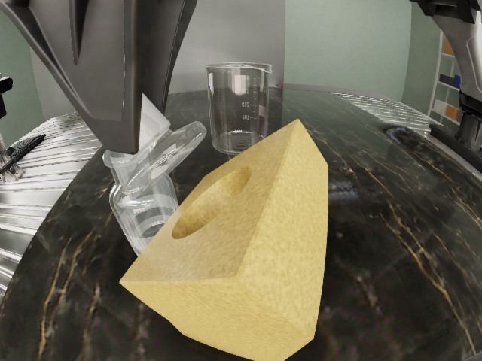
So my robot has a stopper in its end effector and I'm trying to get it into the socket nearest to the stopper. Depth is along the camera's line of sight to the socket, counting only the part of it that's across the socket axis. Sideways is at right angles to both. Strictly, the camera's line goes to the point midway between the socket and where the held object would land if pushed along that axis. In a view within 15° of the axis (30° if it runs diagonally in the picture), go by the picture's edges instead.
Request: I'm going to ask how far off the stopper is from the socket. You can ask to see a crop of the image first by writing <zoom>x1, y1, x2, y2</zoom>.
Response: <zoom>100, 110, 290, 300</zoom>
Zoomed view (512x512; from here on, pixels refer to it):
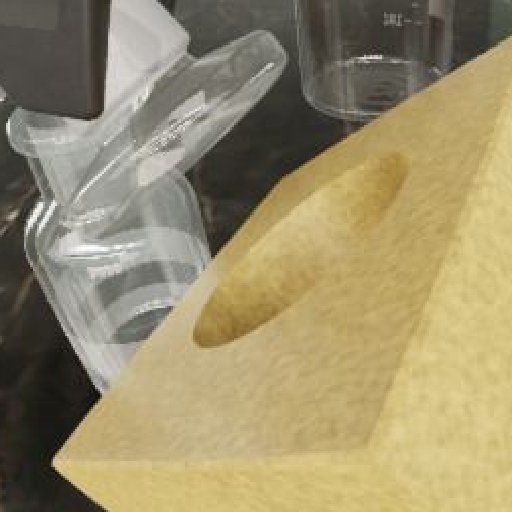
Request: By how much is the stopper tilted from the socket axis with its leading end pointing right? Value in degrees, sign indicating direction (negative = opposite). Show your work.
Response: Leading end at (188, 148)
10 mm back along its center line: (141, 95)
If it were straight, that would be at (143, 94)
The difference has a component of 2.0 px left
At about 7.23 px/mm, that's 2.0 / 7.23 = 0.3 mm
Its tail end leans asin(0.3 / 10) = 2° that way, so its leading end points right
Answer: 2
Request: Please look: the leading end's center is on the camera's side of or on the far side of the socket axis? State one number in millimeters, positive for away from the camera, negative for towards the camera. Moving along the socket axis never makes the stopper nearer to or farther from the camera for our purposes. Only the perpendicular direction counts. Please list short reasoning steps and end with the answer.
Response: Leading end at (188, 148), socket at (295, 243)
Gap along the axis ≈ 19.9 mm
Pushed straight in, it lands at (279, 252)
Its miss has a component of 3.8 px away from the camera
Scale that way ≈ 1.66 px/mm
Offset = 3.8 / 1.66 = 2.3 mm
Answer: 2.3
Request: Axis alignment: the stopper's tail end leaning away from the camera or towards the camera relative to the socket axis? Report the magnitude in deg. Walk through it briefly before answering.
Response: If it were straight, the stopper would be seen about 90° from end-on
It's seen about 84° from end-on
Its tail end leans 90 - 84 = 6° towards the camera, so its leading end points away from the camera
Answer: Towards, 6°
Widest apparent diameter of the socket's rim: 283 px
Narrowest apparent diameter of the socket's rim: 72 px
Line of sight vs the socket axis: 76°
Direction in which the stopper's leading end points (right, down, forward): [0.59, 0.72, 0.37]
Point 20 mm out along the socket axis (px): (201, 135)
